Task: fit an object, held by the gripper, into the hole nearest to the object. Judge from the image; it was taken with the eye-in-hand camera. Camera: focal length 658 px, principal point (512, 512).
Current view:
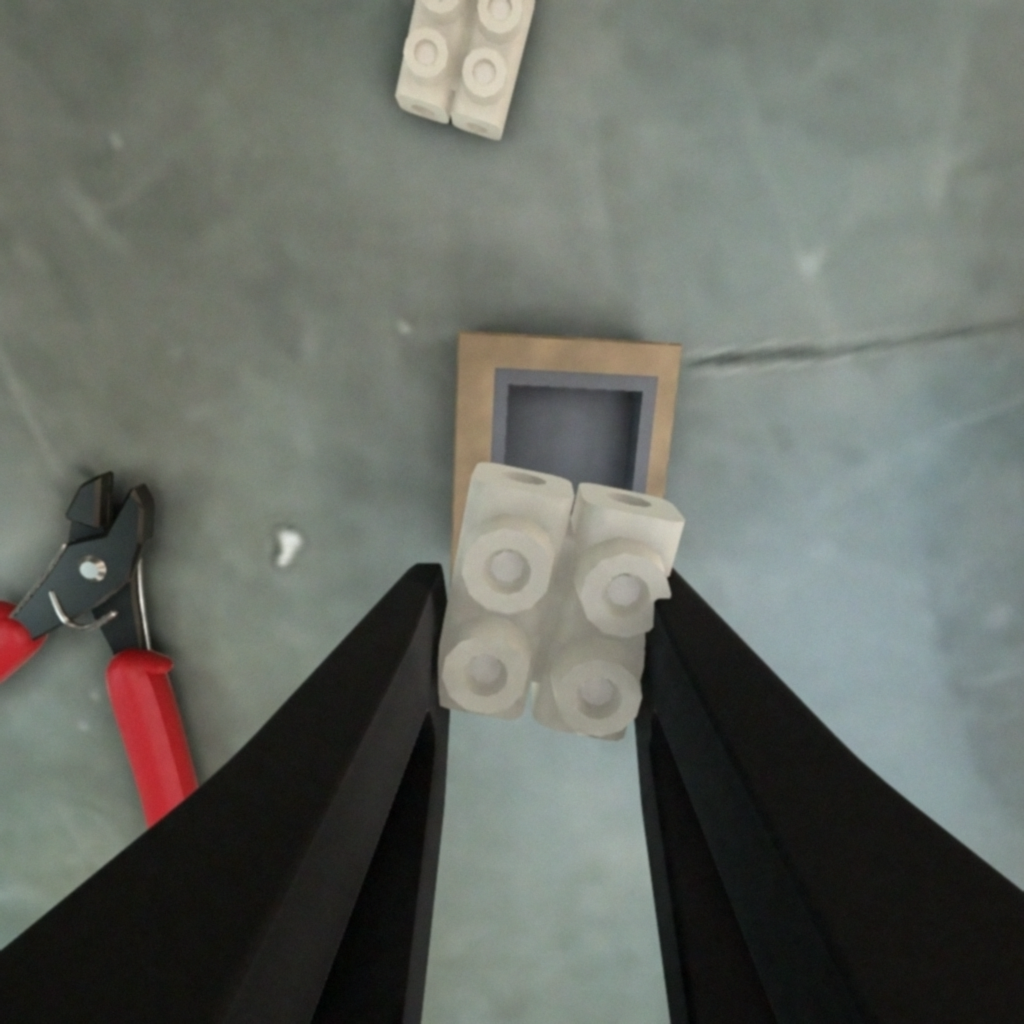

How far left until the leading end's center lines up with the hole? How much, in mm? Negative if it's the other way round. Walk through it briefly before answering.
Leading end at (550, 580), hole at (569, 462)
Gap along the axis ≈ 50.8 mm
Pushed straight in, it lands at (529, 480)
Its miss has a component of 39.9 px left
Scale that way ≈ 5.38 px/mm
Offset = 39.9 / 5.38 = 7.4 mm
Answer: -7.4
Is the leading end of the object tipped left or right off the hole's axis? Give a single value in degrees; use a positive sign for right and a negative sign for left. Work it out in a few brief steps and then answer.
Leading end at (550, 580)
10 mm back along its center line: (552, 616)
If it were straight, that would be at (558, 618)
The difference has a component of 6.0 px left
At about 10.26 px/mm, that's 6.0 / 10.26 = 0.6 mm
Its rear end leans asin(0.6 / 10) = 3° that way, so its leading end points right
Answer: +3
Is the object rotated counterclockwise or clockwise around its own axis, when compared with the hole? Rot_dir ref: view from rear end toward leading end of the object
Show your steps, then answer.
Across its leading end, its midline runs from (461, 562) to (639, 598)
Matched to the hole, that would run from (459, 574) to (642, 586)
So it's rolled about 8° clockwise
Answer: clockwise
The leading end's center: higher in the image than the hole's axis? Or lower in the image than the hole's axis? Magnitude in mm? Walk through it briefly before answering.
Leading end at (550, 580), hole at (569, 462)
Gap along the axis ≈ 50.8 mm
Pushed straight in, it lands at (529, 480)
Its miss has a component of 18.6 px down in the image
Scale that way ≈ 5.28 px/mm
Offset = 18.6 / 5.28 = 3.5 mm
Answer: lower, 3.5 mm
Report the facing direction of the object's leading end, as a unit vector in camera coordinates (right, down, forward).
[0.04, -0.25, 0.97]
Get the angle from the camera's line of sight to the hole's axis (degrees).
13°
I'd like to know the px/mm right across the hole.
5.4
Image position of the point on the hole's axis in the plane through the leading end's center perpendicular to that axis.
(618, 550)
